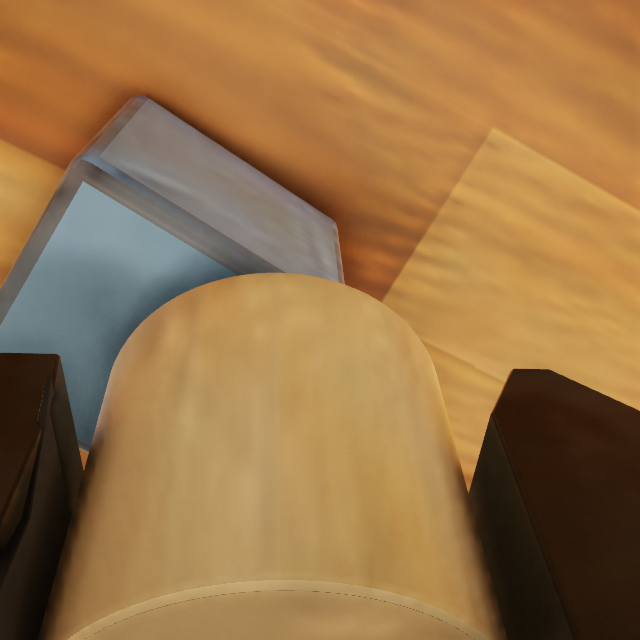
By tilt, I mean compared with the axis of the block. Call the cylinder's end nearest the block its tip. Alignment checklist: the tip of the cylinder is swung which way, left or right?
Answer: left

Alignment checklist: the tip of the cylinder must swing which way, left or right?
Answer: right

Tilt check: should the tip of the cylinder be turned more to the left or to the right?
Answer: right

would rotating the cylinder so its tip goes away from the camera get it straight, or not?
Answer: yes

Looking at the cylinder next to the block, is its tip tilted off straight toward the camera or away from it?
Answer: Its tip is tilted off toward the camera.

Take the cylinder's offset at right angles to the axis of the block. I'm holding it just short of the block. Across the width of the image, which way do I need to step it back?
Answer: To the left.
